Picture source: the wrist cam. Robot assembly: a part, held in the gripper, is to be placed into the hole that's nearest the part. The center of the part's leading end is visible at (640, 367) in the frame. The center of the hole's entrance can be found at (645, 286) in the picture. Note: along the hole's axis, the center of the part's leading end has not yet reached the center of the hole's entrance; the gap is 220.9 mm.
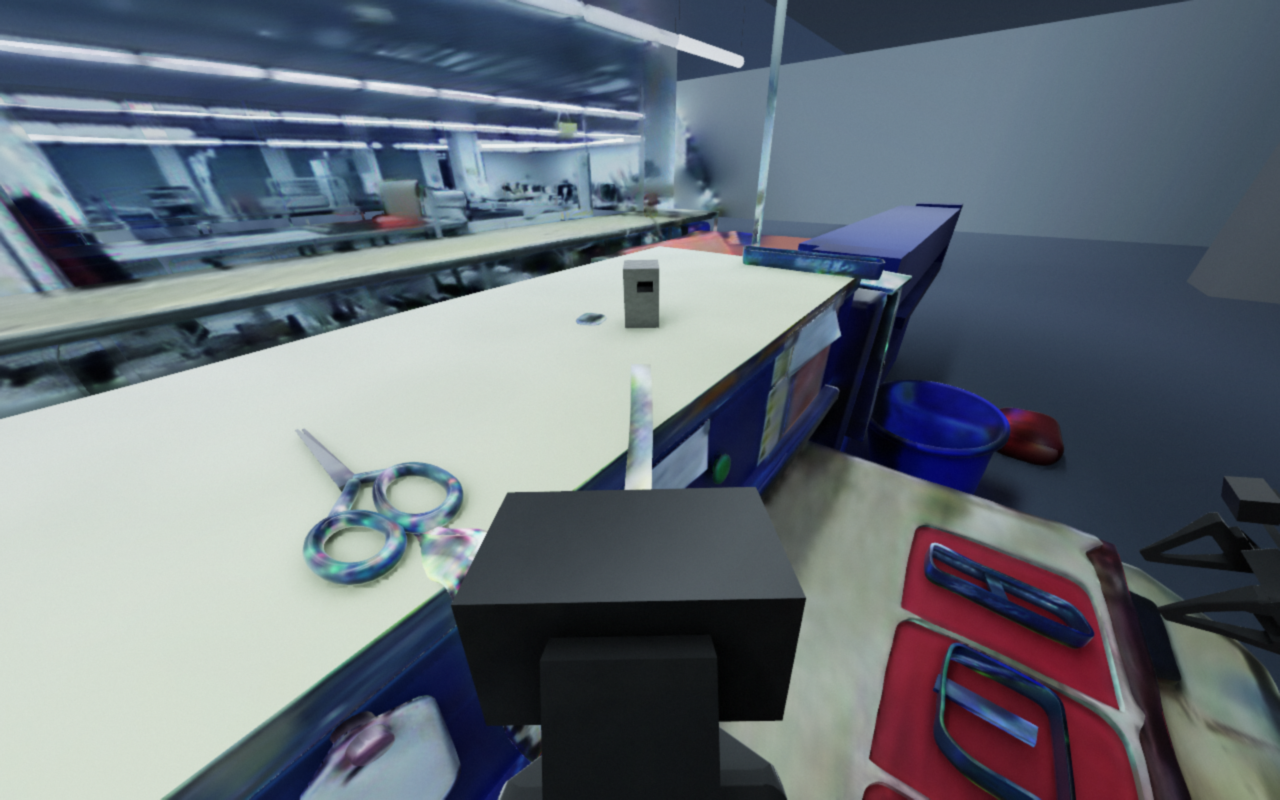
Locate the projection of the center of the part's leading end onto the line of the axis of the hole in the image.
(647, 362)
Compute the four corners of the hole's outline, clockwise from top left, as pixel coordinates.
(636, 281), (653, 281), (653, 292), (637, 292)
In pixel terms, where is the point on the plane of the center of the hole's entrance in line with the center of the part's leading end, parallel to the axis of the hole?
(640, 290)
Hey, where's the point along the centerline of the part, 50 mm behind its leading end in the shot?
(641, 415)
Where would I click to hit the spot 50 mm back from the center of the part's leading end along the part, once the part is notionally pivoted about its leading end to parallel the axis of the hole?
(640, 400)
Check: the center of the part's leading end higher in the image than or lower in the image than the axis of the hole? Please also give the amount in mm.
Lower, 5 mm
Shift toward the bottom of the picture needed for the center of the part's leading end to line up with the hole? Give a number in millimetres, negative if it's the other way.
-5
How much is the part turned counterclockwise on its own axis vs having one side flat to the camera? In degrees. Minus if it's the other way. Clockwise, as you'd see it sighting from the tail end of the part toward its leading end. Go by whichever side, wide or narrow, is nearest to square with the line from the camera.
-6
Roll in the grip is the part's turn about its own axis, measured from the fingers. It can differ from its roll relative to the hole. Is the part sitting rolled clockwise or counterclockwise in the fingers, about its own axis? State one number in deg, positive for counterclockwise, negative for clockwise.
-6
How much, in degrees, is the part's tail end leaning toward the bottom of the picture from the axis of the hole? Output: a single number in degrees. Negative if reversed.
+15
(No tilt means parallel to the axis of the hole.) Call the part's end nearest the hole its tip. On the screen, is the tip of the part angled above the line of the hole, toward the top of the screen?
Yes
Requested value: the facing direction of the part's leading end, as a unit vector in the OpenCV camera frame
[-0.01, -0.71, 0.71]
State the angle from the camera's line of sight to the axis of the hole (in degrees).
14°
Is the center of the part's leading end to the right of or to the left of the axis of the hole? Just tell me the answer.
Left
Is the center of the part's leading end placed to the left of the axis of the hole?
Yes
